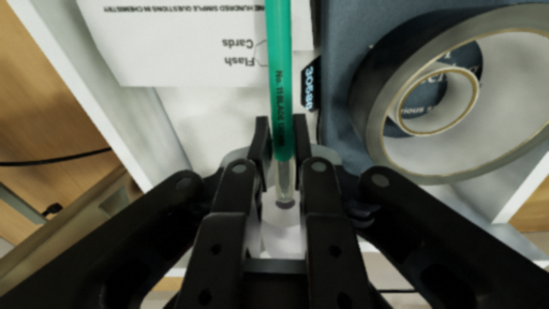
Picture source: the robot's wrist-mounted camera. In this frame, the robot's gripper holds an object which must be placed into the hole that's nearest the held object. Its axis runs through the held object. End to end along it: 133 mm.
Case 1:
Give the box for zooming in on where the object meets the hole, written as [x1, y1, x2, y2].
[240, 130, 350, 240]
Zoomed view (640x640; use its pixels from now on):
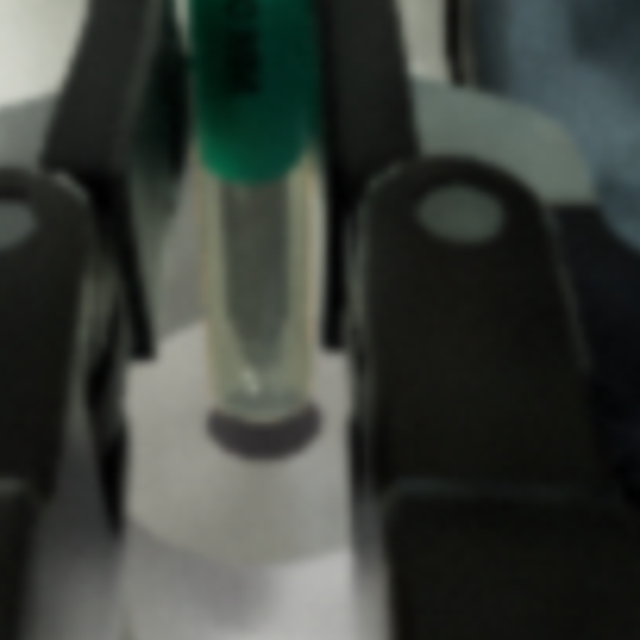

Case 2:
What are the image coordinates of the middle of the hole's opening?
(264, 421)

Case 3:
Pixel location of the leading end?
(261, 409)

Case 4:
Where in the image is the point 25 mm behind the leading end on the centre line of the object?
(257, 277)

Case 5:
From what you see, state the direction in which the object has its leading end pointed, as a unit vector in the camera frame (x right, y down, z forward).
[0.06, 0.79, 0.62]

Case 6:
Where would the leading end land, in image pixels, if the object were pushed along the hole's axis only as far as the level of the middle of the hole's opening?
(263, 432)

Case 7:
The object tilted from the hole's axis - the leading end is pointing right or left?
left

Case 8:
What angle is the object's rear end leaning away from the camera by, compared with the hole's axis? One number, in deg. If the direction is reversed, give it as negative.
-6
